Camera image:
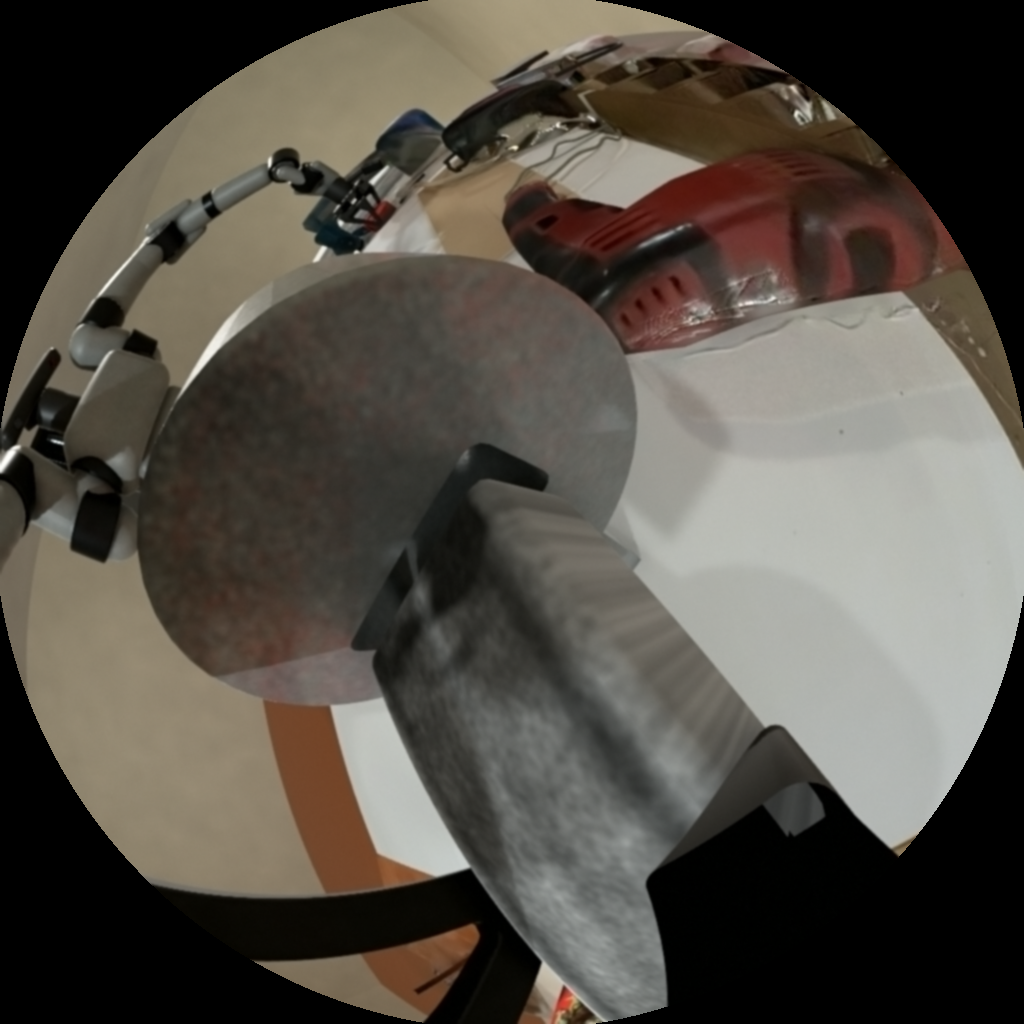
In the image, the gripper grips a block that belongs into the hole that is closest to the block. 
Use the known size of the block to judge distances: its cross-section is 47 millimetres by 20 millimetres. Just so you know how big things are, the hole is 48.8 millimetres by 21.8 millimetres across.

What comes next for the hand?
Swing the block's tail end 5° right, pivoting on its leading end. Roll it 7° clockwise, as seen from its tail end. Then guide it straight in.
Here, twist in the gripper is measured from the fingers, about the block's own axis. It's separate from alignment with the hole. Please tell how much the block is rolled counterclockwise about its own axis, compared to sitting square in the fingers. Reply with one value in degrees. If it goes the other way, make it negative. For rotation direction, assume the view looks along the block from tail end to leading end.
7
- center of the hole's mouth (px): (443, 569)
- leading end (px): (452, 585)
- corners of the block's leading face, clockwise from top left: (471, 469), (560, 492), (444, 649), (366, 658)
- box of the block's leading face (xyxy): [366, 469, 560, 658]
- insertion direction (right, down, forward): [-0.56, -0.60, 0.57]
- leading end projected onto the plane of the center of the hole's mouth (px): (441, 569)
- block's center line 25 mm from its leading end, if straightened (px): (537, 703)
